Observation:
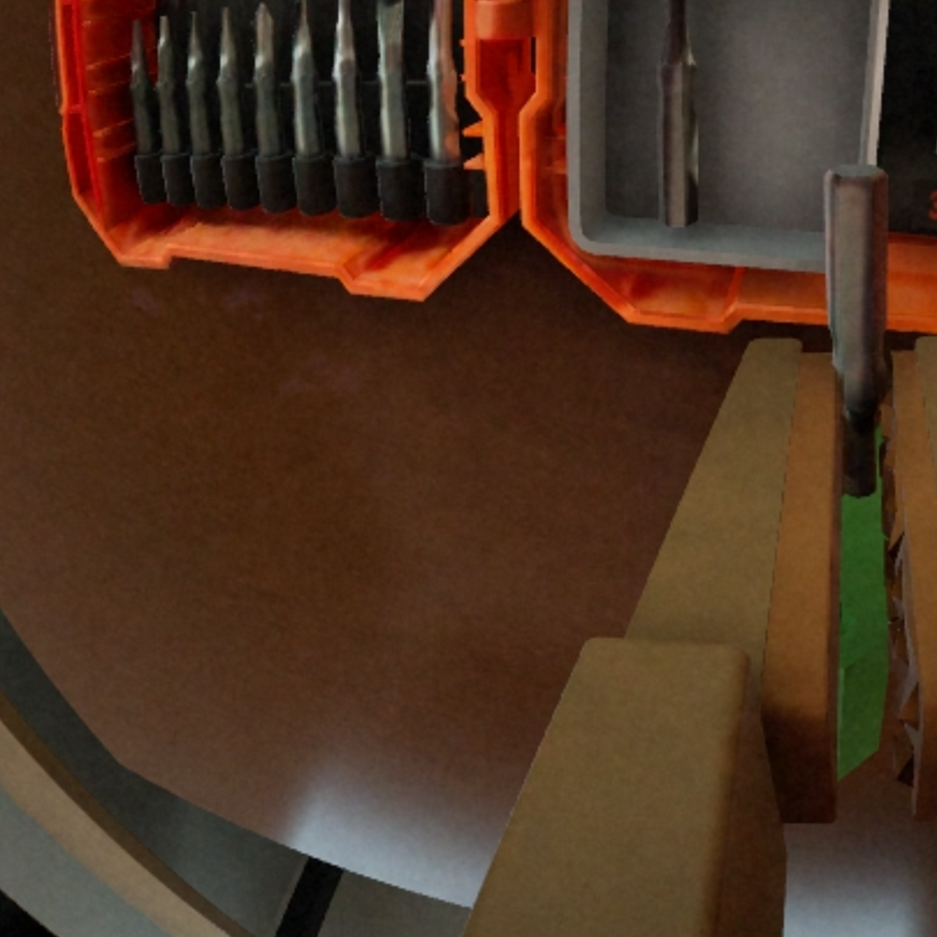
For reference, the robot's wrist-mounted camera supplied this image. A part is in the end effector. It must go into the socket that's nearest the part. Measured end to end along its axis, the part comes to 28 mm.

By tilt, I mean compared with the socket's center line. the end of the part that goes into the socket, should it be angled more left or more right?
left
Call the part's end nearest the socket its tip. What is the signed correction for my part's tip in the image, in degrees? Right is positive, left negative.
-4°
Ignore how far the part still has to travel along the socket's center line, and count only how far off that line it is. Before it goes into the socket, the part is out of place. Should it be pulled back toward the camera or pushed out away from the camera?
Pushed out
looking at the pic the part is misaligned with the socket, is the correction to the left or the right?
to the left
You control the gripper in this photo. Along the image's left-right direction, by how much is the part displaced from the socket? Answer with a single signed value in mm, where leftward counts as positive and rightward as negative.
-2.4 mm
